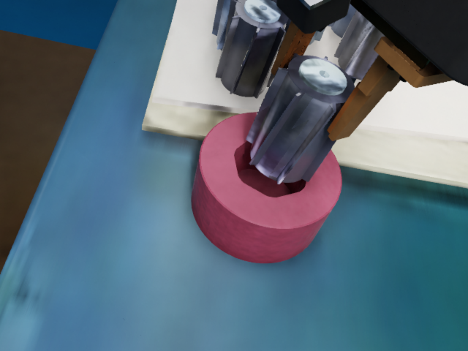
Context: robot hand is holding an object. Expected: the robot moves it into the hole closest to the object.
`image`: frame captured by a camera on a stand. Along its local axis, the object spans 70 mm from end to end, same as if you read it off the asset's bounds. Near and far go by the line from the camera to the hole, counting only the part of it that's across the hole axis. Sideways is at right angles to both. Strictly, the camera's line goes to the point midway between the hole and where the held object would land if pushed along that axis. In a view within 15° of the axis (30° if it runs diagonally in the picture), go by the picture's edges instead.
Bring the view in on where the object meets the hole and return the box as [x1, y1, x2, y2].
[200, 50, 380, 230]
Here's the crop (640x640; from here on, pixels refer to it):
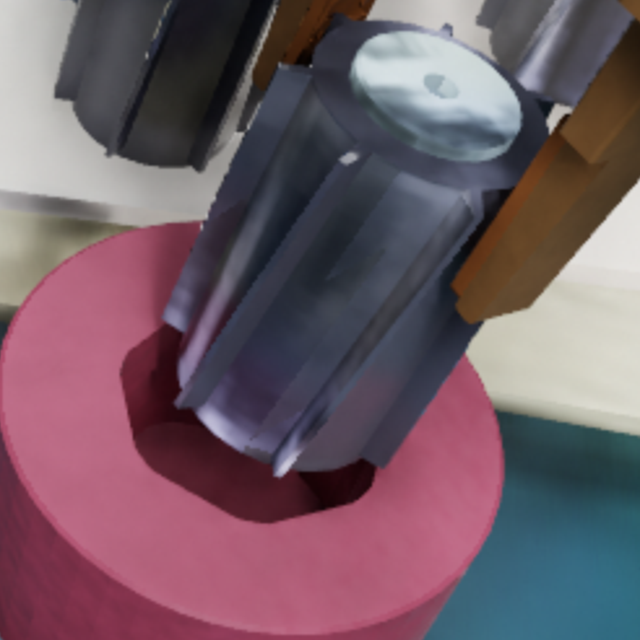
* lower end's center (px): (280,386)
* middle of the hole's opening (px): (255,408)
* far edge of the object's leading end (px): (306,320)
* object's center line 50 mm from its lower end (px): (389,183)
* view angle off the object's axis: 47.8°
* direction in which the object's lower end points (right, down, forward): [-0.28, 0.63, 0.72]
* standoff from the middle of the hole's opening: 2.5 mm
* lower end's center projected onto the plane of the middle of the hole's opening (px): (277,394)

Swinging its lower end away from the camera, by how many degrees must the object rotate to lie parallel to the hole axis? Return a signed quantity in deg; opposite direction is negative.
5.6

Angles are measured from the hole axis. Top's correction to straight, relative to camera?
5.6° toward the camera.

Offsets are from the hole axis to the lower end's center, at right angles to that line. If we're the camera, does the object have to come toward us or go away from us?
toward us

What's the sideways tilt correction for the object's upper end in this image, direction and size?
Left, 4.1°
